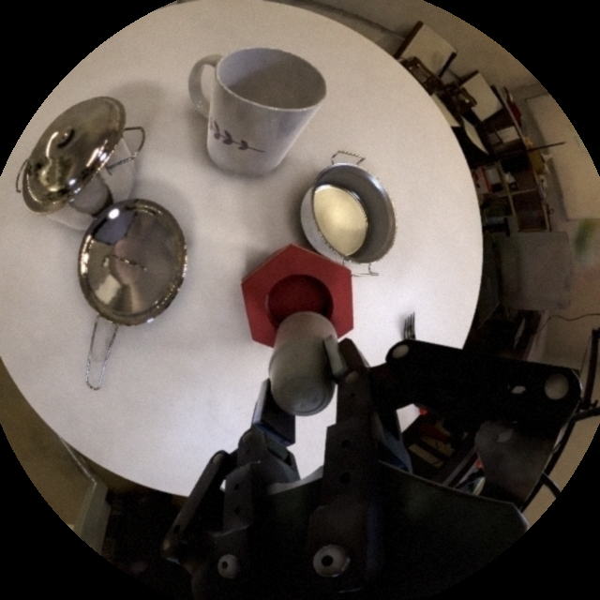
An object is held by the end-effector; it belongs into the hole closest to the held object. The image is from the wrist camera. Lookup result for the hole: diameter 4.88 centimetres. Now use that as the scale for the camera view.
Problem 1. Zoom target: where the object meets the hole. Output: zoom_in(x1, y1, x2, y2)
zoom_in(170, 230, 420, 480)
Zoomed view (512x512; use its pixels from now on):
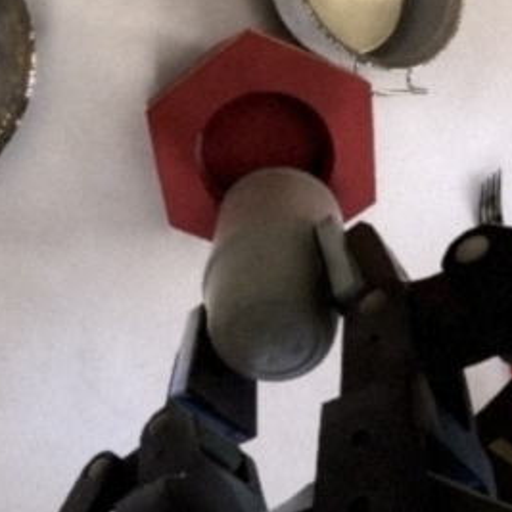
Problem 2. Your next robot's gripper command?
Swing the object's tail end 3° to the right and 9° away from the viewer, pivoting on its leading end. Shift the object 2.8 mm to the left and 24.1 mm toward the viewer. Then push it straight in.
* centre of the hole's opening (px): x=265, y=159
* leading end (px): x=279, y=227
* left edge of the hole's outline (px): x=196, y=165
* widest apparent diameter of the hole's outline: 139 px
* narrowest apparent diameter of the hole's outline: 130 px
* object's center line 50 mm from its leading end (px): x=274, y=293
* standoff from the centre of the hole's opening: 5.5 mm
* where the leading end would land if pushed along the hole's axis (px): x=278, y=220
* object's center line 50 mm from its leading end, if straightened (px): x=288, y=317
